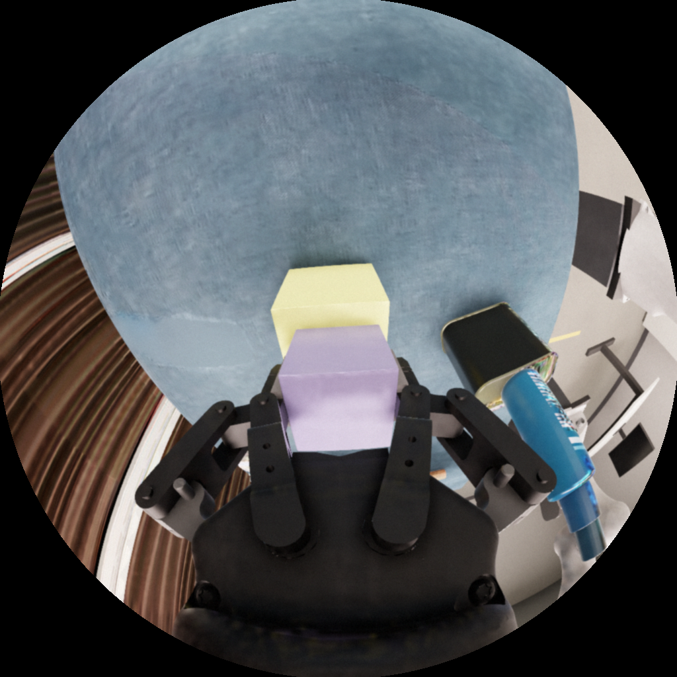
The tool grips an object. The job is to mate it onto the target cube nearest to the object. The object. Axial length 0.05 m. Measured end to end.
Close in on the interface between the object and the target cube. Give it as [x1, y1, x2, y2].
[180, 220, 450, 490]
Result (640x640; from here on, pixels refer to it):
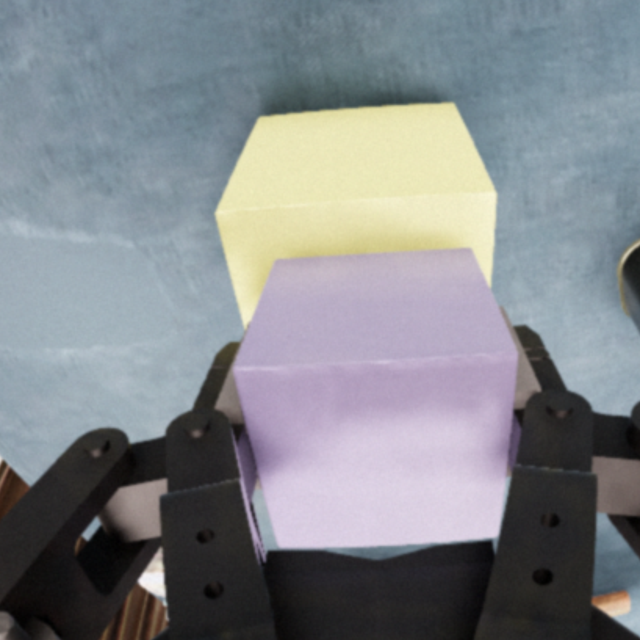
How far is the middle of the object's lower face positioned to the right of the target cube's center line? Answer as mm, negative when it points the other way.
+4
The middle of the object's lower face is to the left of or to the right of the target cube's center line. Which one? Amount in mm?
right, 4 mm
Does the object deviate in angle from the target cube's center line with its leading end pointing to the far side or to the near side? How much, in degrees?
far side, 12 deg
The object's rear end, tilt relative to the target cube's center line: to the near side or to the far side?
near side
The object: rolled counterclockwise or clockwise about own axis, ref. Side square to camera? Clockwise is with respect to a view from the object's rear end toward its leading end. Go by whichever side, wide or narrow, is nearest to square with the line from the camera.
counterclockwise
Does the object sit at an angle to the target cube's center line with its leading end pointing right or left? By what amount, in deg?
right, 1 deg
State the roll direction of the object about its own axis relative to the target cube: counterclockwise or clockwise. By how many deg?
0 deg
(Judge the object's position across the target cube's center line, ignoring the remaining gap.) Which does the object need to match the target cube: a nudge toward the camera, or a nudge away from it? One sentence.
It needs a nudge toward the camera.
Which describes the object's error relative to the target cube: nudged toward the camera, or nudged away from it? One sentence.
It's nudged away from the camera.
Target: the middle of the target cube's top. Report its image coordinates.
[364, 313]
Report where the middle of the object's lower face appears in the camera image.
[378, 338]
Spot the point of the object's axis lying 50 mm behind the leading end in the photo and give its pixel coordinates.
[382, 468]
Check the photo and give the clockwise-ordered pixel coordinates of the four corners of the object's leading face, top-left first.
[274, 258], [472, 246], [468, 405], [298, 415]
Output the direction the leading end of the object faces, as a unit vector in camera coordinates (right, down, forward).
[-0.01, -0.42, 0.91]
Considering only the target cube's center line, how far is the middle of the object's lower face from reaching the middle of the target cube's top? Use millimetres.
7 mm
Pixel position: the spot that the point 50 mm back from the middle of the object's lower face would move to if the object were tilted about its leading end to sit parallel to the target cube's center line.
[385, 499]
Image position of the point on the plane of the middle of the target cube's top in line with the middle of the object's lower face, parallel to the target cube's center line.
[377, 321]
